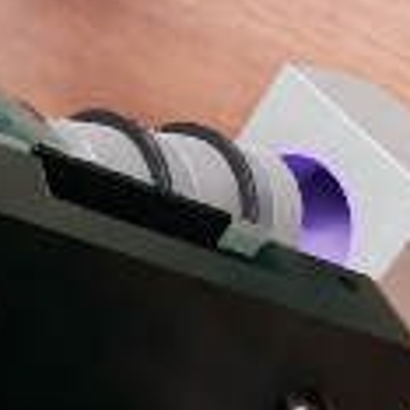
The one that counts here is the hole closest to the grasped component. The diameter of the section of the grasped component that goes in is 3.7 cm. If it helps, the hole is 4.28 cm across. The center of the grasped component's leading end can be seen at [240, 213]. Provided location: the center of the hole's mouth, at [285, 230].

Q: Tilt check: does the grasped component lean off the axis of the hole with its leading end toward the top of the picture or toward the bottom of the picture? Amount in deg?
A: 1° up
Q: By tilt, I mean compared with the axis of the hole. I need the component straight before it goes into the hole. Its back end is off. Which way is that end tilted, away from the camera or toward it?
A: Toward the camera.
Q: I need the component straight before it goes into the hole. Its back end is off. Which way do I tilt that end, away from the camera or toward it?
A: Away from the camera.
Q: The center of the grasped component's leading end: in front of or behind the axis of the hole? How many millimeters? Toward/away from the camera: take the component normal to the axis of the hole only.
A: 0.9 mm behind
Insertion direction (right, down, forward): [0.80, 0.04, 0.60]
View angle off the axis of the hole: 38°
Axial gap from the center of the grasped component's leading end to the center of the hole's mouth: 18.1 mm
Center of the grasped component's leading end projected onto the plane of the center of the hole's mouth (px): [284, 216]
